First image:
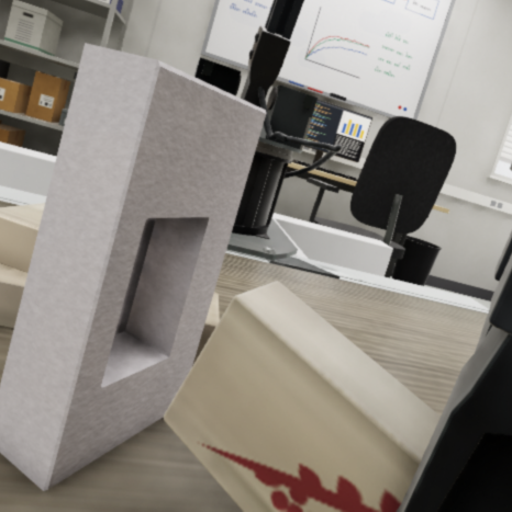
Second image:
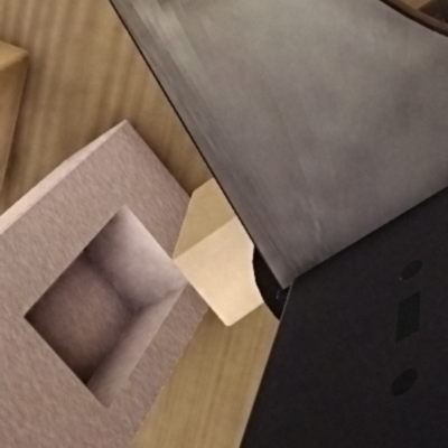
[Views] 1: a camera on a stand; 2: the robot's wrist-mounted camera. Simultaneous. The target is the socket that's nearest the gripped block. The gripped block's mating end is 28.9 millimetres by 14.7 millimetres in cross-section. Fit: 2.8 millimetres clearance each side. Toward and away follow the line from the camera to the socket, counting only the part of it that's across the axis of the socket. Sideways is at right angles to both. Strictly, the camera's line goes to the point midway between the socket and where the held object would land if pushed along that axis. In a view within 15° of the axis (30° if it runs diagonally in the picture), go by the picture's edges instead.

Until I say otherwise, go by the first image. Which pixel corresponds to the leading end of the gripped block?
[220, 346]

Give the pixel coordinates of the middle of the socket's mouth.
[159, 296]

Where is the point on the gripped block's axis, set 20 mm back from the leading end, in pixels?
[302, 426]

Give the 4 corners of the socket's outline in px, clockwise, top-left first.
[146, 218], [209, 217], [169, 357], [100, 389]

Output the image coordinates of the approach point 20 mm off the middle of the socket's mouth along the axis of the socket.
[238, 337]

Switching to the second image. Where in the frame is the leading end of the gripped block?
[208, 254]

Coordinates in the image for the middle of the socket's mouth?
[116, 296]

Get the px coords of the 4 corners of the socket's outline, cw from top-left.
[124, 203], [189, 280], [107, 410], [22, 316]

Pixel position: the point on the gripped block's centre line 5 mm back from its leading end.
[232, 237]

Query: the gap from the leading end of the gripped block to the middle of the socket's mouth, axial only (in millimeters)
18.3

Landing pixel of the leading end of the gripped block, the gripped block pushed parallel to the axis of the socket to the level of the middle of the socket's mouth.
[131, 300]

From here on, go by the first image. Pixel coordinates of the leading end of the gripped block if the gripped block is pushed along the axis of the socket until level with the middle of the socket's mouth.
[147, 306]

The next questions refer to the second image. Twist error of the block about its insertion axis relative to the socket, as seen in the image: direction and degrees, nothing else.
counterclockwise 3°

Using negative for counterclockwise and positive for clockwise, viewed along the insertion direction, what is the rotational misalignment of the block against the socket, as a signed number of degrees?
-3°

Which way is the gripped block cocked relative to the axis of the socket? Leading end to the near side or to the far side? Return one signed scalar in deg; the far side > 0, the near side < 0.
-16

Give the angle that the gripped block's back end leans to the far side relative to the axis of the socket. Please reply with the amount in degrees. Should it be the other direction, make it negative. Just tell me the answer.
+16

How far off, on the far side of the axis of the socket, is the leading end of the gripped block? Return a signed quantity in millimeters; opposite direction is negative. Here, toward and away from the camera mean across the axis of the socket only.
+2.6

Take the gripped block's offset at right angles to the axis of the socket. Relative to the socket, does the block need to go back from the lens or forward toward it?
Forward toward the lens, 2.6 mm.

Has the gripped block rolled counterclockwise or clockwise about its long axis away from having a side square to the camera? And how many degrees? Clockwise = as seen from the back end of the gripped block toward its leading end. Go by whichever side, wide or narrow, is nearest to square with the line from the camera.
18° counterclockwise

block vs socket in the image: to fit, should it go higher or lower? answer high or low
high
